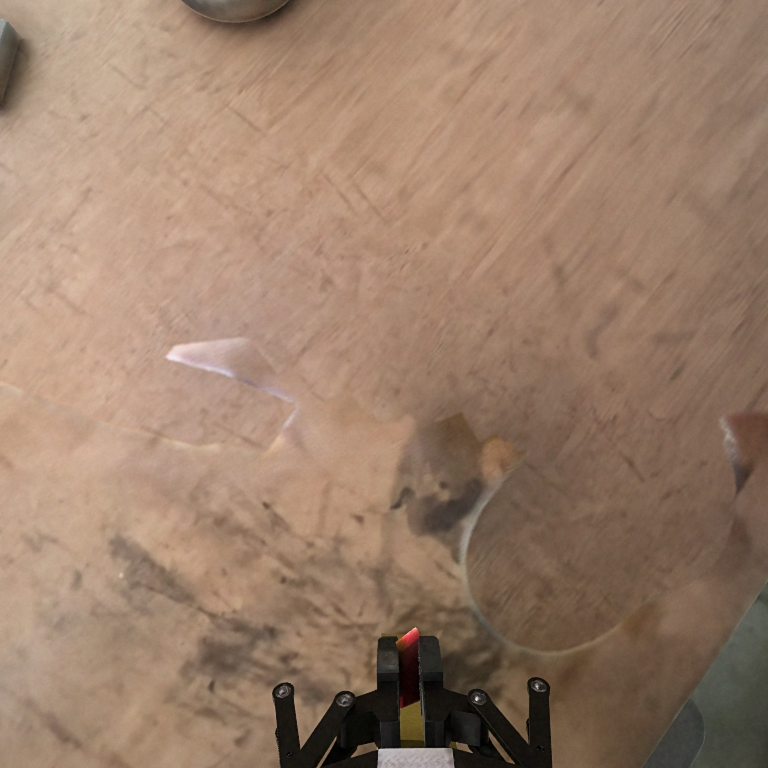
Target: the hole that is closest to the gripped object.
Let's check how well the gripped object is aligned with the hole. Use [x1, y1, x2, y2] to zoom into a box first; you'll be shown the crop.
[310, 578, 500, 768]
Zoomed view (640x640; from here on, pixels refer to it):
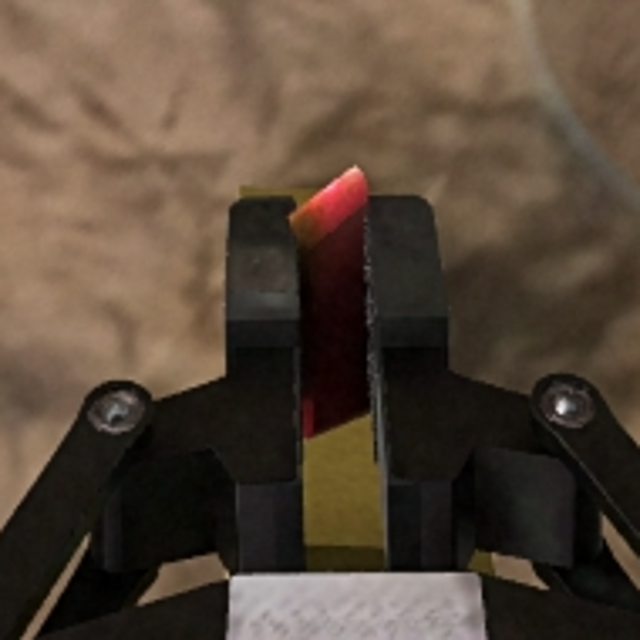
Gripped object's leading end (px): [332, 422]
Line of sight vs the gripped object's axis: 53.9°
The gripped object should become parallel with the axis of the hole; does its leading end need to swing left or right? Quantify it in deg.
3.9° left
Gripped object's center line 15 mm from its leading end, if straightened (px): [338, 281]
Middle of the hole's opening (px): [352, 575]
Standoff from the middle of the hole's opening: 15.9 mm
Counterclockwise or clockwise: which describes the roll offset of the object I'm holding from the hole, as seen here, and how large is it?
Counterclockwise, 25.4°.
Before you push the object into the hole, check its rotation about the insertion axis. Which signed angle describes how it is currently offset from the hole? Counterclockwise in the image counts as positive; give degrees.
+25.4°
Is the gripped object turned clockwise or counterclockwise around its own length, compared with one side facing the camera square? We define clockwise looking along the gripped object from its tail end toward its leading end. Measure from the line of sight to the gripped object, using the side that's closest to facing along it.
Counterclockwise
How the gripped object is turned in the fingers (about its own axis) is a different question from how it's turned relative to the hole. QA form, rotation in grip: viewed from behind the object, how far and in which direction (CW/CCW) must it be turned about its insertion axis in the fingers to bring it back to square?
26.3° CW
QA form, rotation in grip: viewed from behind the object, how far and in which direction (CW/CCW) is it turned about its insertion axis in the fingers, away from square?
26.3° CCW
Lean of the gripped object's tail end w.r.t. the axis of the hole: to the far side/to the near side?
Near side
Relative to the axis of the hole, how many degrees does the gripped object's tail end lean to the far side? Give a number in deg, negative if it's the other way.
-8.0
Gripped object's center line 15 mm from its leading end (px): [328, 291]
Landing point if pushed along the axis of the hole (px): [326, 574]
